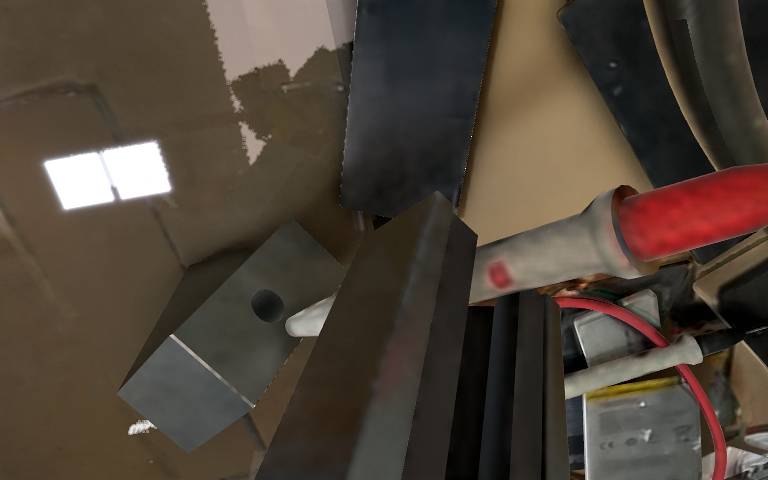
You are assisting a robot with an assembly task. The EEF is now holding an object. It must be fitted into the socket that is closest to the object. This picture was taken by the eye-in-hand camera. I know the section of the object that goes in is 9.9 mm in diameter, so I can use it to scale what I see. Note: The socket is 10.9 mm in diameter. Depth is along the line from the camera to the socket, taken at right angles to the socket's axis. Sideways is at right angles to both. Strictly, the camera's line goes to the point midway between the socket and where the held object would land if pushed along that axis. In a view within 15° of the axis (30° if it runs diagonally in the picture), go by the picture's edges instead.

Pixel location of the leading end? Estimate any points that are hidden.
(294, 326)
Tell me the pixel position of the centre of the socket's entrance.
(268, 305)
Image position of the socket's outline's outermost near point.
(256, 315)
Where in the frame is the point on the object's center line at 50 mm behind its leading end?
(401, 296)
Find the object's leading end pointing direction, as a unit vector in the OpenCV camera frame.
[-0.61, 0.26, 0.75]
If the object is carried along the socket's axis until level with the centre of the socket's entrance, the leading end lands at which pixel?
(290, 329)
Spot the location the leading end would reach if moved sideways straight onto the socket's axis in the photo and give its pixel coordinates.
(271, 302)
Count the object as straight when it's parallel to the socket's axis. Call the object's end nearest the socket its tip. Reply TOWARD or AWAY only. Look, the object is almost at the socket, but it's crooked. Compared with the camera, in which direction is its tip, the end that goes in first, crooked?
AWAY
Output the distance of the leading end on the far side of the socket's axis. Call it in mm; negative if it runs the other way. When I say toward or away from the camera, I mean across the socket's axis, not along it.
0.5
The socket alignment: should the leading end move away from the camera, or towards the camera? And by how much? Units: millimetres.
towards, 0.5 mm
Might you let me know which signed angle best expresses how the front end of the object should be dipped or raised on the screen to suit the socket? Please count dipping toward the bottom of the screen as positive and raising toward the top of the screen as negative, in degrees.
+11°
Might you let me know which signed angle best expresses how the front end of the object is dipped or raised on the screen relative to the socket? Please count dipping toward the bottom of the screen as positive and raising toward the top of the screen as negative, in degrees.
-11°
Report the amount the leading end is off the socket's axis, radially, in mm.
9.7 mm
